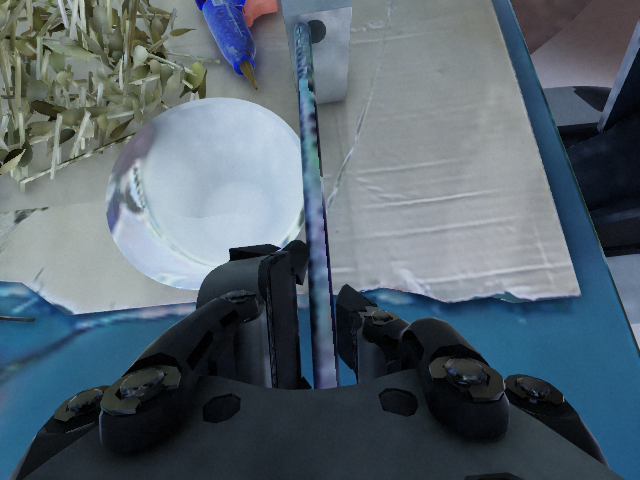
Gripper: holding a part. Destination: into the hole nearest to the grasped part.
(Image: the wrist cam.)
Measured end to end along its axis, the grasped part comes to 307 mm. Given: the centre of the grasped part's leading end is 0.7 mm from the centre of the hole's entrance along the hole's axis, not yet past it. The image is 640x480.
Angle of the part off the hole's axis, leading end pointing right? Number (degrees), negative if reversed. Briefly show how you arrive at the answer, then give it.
Leading end at [302, 30]
50 mm back along its center line: [306, 96]
If it were straight, that would be at [312, 98]
The difference has a component of 5.4 px left
At about 1.77 px/mm, that's 5.4 / 1.77 = 3.1 mm
Its back end leans asin(3.1 / 50) = 4° that way, so its leading end points right
Answer: 4
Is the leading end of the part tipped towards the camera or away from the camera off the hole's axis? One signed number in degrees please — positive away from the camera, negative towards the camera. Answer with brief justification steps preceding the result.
Leading end at [302, 30]
50 mm back along its center line: [306, 96]
If it were straight, that would be at [312, 98]
The difference has a component of 3.2 px towards the camera
At about 1.33 px/mm, that's 3.2 / 1.33 = 2.4 mm
Its back end leans asin(2.4 / 50) = 3° that way, so its leading end points away from the camera
Answer: 3
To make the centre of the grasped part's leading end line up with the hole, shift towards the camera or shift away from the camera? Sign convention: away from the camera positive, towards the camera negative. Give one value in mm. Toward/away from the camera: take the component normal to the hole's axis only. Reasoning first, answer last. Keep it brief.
Leading end at [302, 30], hole at [314, 32]
Gap along the axis ≈ 0.7 mm
Pushed straight in, it lands at [302, 29]
Its miss has a component of 5.0 px towards the camera
Scale that way ≈ 1.6 px/mm
Offset = 5.0 / 1.6 = 3.1 mm
Answer: 3.1
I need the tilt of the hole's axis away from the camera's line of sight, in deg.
39°
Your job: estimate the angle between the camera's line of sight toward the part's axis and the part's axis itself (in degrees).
36°
